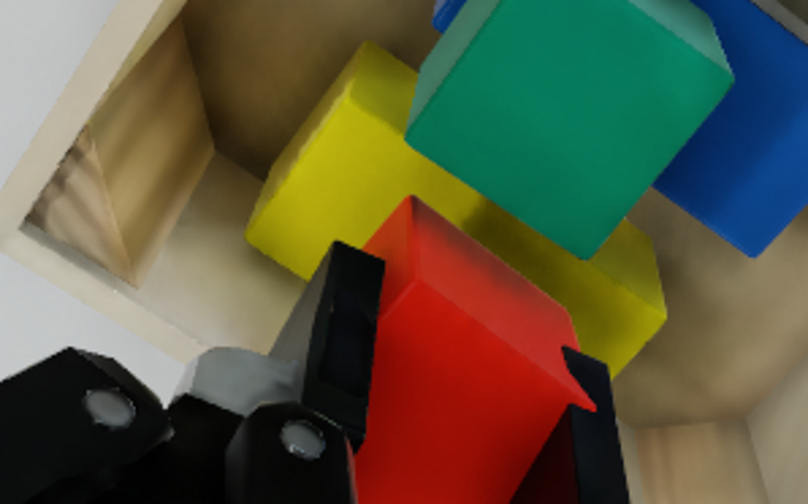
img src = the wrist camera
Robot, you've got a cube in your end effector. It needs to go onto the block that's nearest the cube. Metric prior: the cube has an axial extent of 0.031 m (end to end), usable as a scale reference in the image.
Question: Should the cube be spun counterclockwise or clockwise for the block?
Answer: Counterclockwise
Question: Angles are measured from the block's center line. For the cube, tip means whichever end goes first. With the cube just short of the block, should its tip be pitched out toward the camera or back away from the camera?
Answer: Out toward the camera
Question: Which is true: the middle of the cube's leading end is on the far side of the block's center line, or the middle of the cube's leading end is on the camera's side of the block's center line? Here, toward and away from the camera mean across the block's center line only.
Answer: Camera's side
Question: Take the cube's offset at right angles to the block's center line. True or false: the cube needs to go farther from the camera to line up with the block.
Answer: True
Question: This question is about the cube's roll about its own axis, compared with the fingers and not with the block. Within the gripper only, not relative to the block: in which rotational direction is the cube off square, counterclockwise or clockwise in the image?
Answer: Clockwise
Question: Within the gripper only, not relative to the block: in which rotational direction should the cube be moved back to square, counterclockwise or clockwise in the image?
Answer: Counterclockwise
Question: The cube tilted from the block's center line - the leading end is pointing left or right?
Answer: Left
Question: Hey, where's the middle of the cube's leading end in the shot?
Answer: (427, 323)
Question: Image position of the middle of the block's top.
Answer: (457, 280)
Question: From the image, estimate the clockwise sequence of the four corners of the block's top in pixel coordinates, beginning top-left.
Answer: (346, 93), (671, 318), (555, 445), (239, 241)
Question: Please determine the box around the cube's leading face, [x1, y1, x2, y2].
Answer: [282, 188, 571, 447]
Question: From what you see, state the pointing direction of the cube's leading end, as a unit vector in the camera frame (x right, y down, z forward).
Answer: [-0.07, -0.40, 0.91]
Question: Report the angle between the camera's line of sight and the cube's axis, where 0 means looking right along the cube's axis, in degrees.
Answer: 25.5°
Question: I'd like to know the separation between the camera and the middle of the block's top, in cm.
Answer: 21.3 cm
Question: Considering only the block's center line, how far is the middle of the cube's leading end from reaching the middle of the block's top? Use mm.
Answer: 17.8 mm
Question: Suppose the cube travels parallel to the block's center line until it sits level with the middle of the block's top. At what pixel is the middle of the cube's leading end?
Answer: (434, 268)
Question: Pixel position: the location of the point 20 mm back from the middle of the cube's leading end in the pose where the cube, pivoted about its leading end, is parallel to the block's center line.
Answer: (418, 396)
